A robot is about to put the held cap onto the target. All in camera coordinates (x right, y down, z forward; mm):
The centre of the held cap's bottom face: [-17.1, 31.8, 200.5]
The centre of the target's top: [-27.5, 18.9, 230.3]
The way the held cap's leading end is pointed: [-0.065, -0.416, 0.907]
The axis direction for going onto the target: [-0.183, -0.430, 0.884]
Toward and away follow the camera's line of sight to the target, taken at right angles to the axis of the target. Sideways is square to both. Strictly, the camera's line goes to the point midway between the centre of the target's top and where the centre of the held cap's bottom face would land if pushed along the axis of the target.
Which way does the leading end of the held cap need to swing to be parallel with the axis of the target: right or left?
Left

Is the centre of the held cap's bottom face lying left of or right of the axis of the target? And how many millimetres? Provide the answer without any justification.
Right, 4 mm

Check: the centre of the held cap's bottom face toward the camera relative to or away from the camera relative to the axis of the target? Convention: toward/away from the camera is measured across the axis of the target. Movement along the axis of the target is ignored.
Toward

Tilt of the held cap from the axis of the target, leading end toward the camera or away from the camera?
Away
